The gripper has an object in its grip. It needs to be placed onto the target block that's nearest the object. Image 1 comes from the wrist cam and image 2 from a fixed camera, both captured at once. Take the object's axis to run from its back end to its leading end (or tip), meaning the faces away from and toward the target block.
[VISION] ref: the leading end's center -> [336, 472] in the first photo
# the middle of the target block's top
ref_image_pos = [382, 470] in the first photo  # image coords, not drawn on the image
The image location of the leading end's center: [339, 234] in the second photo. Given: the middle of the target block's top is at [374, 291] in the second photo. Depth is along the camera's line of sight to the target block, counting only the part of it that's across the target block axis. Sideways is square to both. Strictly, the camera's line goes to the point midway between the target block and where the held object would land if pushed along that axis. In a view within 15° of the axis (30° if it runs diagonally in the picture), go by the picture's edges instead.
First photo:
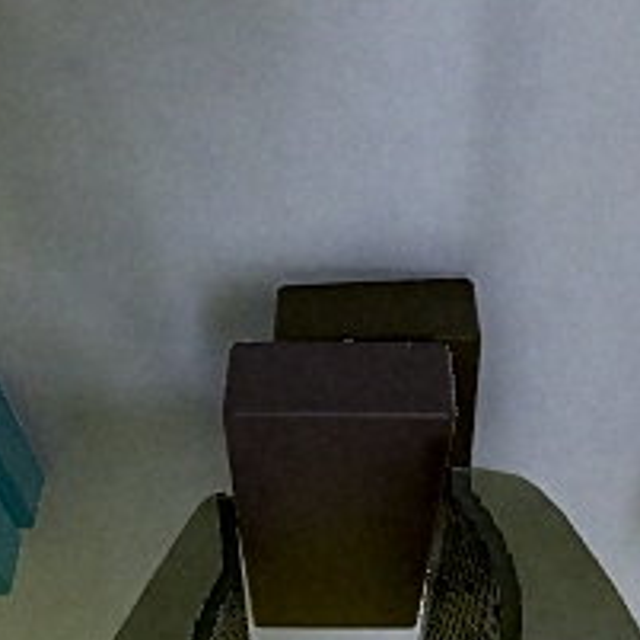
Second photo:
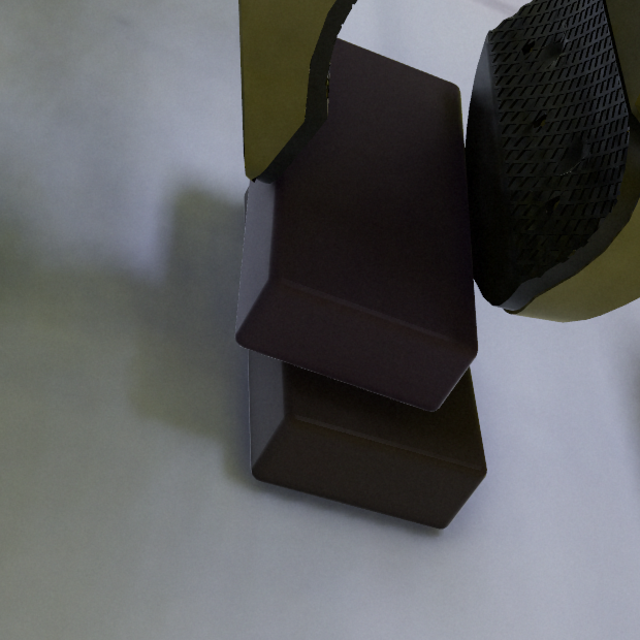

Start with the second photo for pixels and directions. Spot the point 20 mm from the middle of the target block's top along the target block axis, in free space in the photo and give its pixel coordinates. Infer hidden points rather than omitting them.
[437, 191]

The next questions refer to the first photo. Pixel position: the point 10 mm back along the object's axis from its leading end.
[336, 526]

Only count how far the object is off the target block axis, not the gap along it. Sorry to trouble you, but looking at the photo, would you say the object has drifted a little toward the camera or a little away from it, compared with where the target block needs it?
toward

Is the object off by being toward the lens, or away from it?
Toward the lens, 4.8 mm.

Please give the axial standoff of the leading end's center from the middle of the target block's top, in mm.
4.1

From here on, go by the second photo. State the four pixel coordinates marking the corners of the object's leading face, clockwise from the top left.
[256, 78], [426, 143], [436, 418], [231, 348]

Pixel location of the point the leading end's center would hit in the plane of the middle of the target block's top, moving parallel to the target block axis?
[327, 254]

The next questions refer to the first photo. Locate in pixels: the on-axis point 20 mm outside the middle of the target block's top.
[385, 576]

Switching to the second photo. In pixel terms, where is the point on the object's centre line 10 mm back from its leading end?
[369, 185]

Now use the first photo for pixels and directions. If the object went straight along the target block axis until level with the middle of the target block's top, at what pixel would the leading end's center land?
[336, 452]

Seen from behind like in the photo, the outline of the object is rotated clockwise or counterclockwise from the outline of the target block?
clockwise

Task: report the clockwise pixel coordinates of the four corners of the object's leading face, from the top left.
[226, 338], [450, 339], [414, 569], [255, 568]

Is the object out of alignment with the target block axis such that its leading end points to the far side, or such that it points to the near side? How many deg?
1° to the near side

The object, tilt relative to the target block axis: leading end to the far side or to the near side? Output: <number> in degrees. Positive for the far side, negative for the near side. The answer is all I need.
-1

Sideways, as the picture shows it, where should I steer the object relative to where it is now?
Further right

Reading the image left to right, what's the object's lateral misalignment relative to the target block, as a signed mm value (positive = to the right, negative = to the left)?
-7.2 mm
